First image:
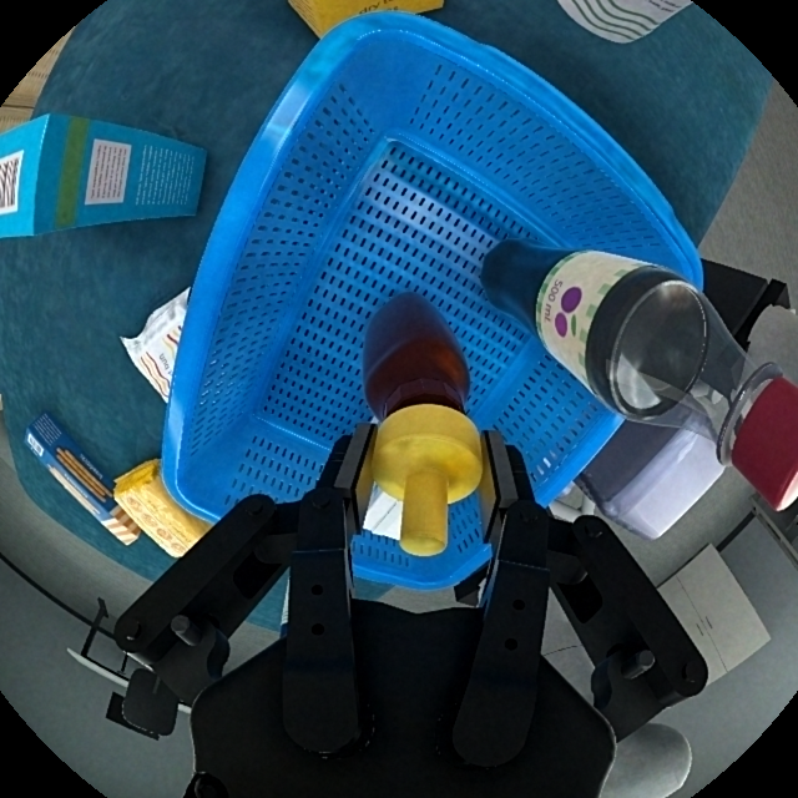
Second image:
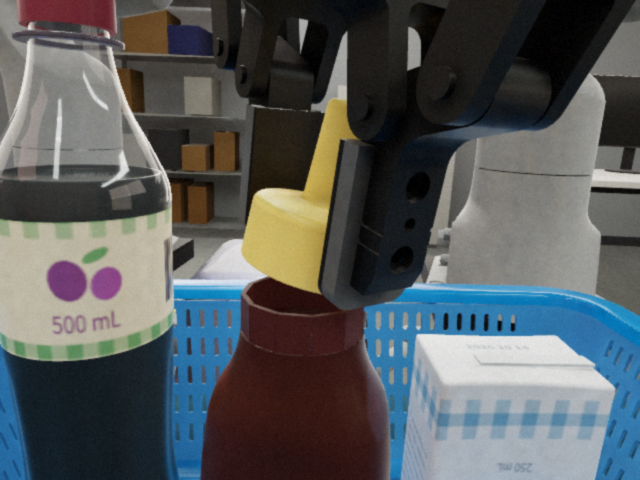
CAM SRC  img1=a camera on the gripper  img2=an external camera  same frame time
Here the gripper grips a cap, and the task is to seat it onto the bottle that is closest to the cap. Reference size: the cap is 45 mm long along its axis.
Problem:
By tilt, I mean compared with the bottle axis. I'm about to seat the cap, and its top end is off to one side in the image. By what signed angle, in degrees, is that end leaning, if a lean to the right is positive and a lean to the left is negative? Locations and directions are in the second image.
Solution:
13°

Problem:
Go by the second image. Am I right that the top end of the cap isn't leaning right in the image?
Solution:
No

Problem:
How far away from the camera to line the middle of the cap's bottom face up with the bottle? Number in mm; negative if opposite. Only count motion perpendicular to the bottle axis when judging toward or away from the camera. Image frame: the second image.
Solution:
-1.3

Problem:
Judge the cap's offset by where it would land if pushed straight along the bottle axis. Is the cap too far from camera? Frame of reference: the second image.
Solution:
Yes

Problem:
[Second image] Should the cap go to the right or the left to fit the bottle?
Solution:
It should go to the left.

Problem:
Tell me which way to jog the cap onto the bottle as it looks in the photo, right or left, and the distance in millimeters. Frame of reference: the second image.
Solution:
Left, 2.2 millimeters

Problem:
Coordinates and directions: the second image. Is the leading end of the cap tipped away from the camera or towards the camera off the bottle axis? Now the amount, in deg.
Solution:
away, 1 degree

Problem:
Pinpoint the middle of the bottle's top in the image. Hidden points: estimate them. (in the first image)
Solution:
[426, 427]

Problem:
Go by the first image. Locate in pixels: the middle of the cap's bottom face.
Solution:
[428, 443]

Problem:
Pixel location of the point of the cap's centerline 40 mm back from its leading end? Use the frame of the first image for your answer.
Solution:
[423, 534]

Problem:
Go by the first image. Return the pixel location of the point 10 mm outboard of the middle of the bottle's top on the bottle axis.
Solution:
[429, 442]

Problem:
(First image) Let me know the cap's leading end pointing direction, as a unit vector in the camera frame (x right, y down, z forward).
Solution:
[0.09, -0.62, 0.78]

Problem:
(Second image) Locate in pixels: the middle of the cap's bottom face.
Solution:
[312, 266]

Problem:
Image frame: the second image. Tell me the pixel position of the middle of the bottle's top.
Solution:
[303, 292]

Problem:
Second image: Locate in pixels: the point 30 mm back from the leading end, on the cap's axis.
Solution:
[341, 160]

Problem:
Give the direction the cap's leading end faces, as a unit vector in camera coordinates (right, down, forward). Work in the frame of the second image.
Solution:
[-0.26, 0.93, 0.25]

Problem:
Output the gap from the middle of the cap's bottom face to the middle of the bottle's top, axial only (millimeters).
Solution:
7.4 mm

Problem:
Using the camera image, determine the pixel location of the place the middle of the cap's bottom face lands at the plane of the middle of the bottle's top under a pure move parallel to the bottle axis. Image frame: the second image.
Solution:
[311, 291]

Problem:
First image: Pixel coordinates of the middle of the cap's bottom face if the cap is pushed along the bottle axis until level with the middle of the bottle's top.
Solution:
[425, 433]

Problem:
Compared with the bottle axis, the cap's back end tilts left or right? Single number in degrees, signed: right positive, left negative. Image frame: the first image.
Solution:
-10

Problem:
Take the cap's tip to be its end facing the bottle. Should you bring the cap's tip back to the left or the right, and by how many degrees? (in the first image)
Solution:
The left, 10°
